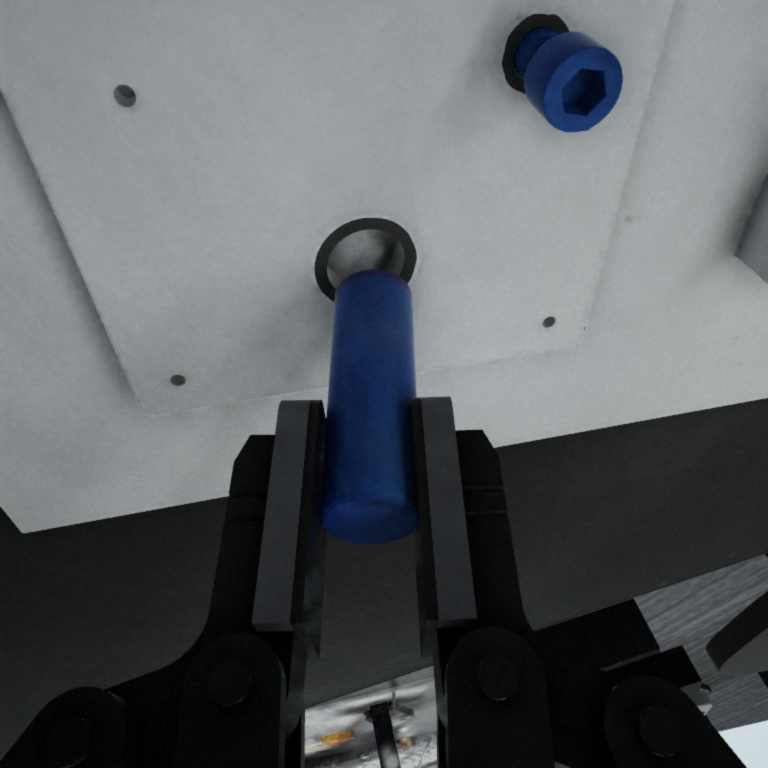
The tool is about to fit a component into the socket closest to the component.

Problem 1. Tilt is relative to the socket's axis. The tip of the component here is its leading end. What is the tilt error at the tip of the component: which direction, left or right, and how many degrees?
Right, 13°

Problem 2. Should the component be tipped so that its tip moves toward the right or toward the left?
Its tip should move toward the left.

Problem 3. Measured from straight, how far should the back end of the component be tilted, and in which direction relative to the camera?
3°, toward the camera

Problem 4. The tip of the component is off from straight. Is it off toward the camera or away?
toward

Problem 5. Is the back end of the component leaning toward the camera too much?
No

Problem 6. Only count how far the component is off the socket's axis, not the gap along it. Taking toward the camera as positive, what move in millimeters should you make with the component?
4.1 mm
